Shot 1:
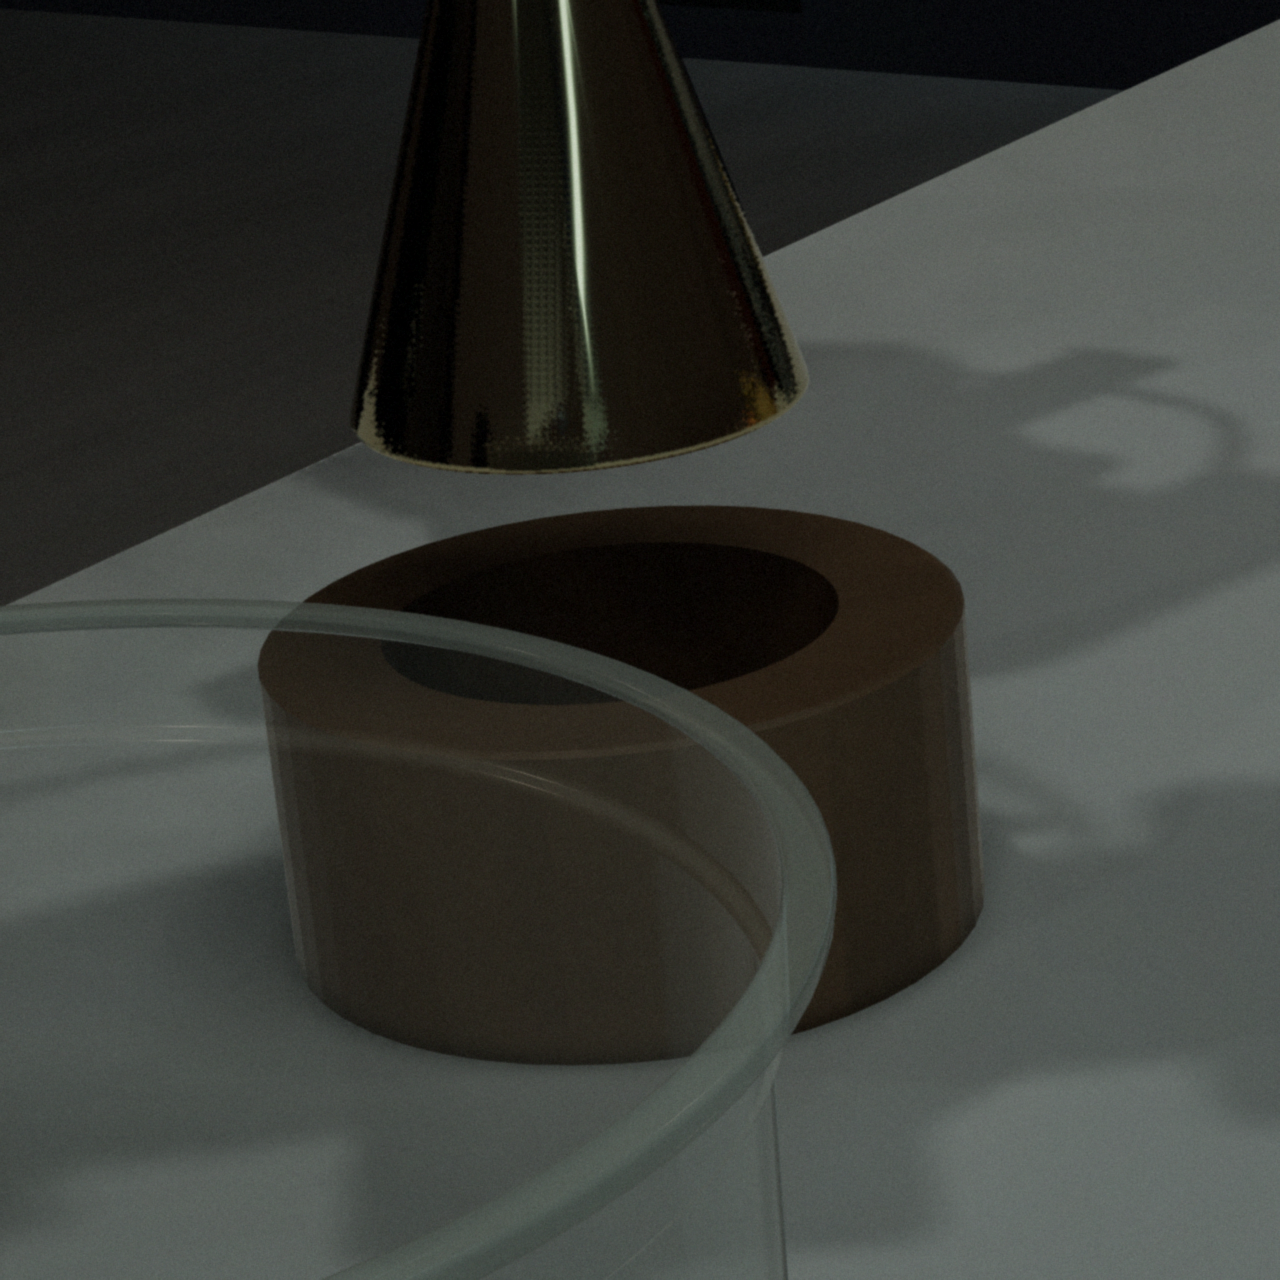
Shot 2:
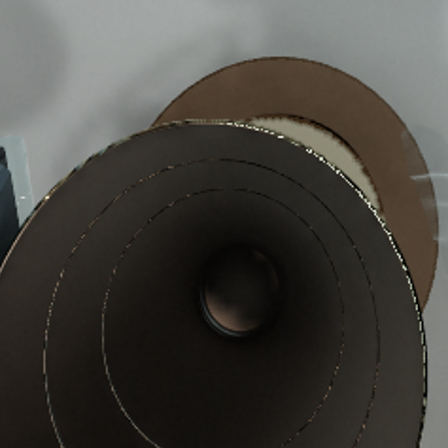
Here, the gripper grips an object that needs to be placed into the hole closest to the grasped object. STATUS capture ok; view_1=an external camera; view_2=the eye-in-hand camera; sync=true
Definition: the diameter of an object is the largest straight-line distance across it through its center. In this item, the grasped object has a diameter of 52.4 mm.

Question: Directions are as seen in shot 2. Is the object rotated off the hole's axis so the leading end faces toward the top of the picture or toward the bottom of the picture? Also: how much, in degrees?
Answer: 0°

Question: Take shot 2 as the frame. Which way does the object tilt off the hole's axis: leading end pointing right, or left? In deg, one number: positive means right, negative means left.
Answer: -1

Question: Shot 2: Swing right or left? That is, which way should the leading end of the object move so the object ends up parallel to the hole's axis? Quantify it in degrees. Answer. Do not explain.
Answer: Right, 1°

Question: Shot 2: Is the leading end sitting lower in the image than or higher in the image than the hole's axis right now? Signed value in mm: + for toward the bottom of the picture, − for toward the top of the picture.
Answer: 0.8

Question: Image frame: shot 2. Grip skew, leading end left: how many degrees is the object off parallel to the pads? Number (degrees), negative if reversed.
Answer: 0
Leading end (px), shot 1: (579, 399)
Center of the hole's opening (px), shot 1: (609, 619)
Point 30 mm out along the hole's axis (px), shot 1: (584, 372)
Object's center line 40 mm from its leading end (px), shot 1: (545, 54)
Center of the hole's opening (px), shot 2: (276, 224)
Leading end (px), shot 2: (270, 239)
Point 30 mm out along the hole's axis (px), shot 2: (268, 236)
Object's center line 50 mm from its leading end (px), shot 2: (254, 266)
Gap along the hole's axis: 27.0 mm
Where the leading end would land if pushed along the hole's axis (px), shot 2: (277, 228)
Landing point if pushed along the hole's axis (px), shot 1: (602, 621)

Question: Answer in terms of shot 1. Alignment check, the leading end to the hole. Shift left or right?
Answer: Right

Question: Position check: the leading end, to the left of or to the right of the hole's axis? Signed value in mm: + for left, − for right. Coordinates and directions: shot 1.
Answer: 0.9
